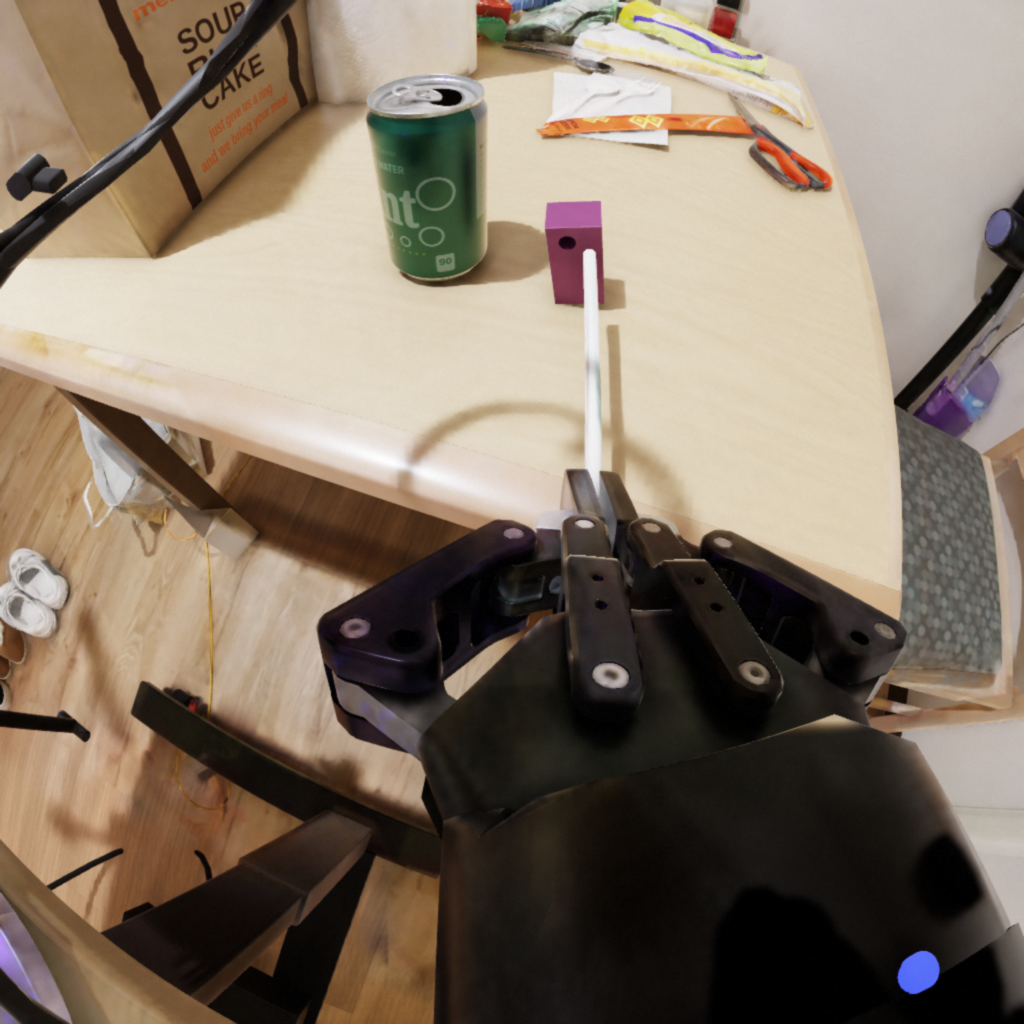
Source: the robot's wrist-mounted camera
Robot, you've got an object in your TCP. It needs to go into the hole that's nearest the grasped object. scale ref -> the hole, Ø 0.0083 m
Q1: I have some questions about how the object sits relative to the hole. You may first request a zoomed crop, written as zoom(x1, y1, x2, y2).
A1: zoom(530, 200, 640, 310)
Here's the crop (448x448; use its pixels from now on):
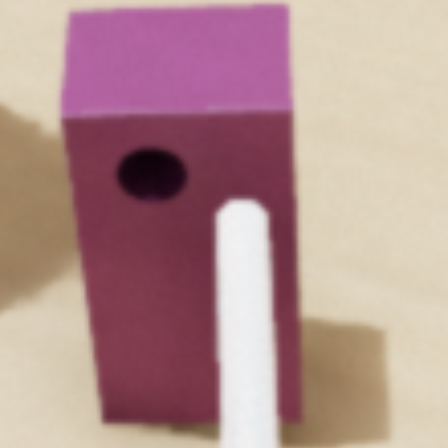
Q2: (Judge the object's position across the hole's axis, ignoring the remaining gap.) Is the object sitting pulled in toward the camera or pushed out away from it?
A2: Pulled in toward the camera, 4 mm.
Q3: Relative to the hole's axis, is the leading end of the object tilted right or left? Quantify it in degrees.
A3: Left, 1°
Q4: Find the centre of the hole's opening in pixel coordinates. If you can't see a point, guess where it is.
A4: (151, 175)
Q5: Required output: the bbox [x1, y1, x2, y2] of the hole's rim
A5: [116, 148, 187, 201]
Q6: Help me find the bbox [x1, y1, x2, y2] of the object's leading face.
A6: [216, 200, 268, 239]
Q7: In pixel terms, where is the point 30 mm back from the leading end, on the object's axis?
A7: (249, 398)
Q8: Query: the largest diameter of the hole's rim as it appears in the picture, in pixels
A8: 71 px
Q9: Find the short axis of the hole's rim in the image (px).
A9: 53 px
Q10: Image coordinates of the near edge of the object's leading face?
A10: (242, 200)
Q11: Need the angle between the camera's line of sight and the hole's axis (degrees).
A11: 38°
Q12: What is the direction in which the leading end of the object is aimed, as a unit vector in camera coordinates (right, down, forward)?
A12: [0.07, -0.92, 0.38]
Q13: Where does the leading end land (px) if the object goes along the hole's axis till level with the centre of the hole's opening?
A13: (241, 151)
